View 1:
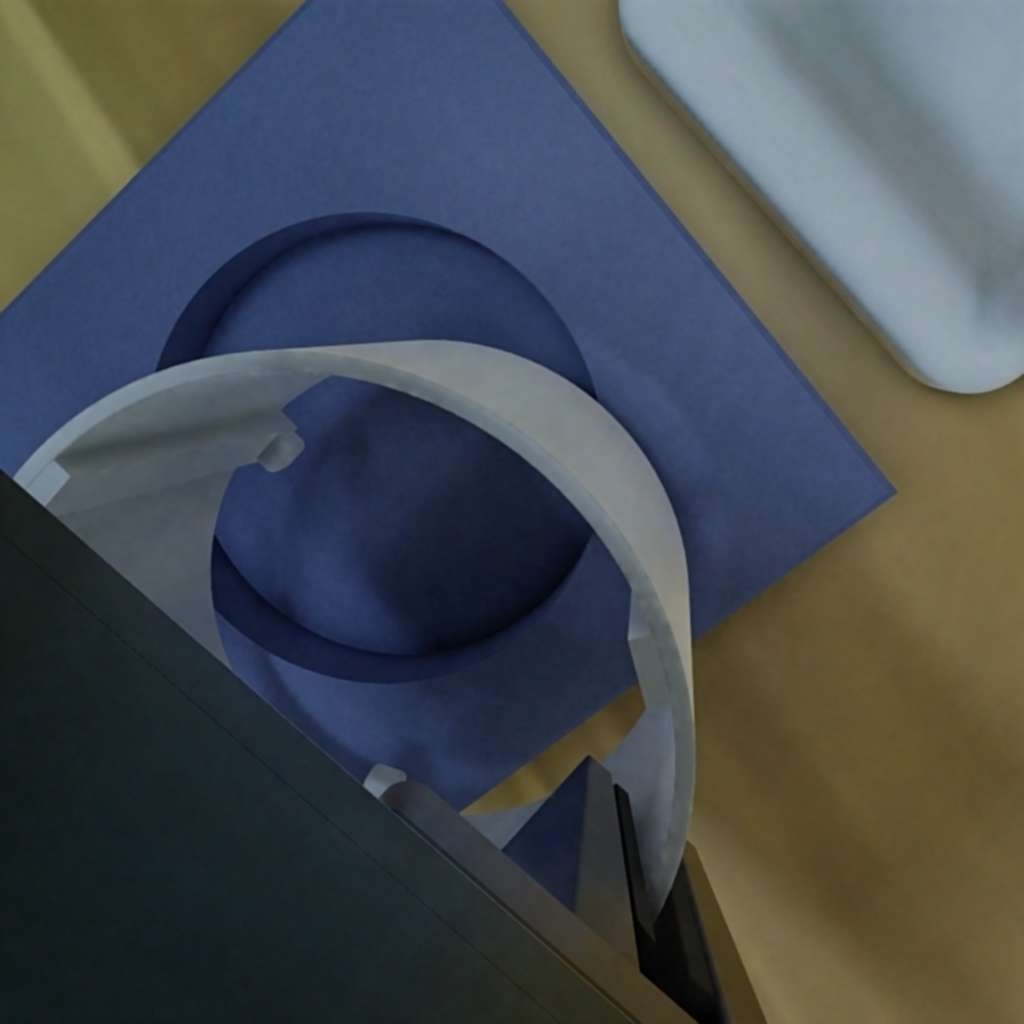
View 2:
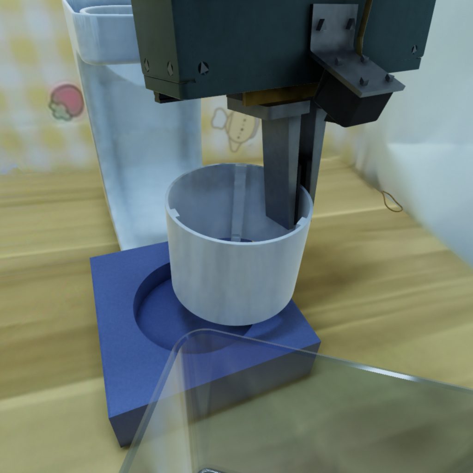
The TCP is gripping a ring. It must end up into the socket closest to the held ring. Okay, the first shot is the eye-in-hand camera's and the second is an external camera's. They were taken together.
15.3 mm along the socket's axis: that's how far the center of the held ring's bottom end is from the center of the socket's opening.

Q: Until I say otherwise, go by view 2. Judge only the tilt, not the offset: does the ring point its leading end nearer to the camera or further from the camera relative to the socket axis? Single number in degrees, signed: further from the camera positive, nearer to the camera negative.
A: 0
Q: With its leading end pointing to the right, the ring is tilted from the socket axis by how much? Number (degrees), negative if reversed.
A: 0
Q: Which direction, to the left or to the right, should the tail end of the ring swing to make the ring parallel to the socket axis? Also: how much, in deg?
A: 0°
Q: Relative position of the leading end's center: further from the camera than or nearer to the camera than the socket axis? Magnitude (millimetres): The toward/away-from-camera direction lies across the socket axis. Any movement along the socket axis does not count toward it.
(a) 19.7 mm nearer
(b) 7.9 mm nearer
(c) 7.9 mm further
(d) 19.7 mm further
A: c
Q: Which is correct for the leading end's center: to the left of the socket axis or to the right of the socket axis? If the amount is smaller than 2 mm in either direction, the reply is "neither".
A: Right
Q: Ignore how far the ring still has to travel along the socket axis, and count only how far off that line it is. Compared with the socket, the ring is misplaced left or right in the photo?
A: Right
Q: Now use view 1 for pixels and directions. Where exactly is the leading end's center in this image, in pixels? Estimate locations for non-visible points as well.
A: (434, 593)
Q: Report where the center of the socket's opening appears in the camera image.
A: (367, 457)
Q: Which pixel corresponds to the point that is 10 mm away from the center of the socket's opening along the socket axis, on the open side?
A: (350, 464)
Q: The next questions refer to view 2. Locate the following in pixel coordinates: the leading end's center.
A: (233, 274)
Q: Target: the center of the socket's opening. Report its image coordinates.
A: (197, 298)
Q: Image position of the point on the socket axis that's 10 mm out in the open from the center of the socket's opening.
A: (196, 288)
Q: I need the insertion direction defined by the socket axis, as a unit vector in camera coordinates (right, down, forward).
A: [-0.05, 0.78, 0.62]
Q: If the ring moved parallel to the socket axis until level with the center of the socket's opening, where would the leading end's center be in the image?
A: (232, 290)
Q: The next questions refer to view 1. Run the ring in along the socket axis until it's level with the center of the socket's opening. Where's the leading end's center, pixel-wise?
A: (454, 572)
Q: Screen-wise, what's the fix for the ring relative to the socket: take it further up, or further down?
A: Take it further up on the screen.
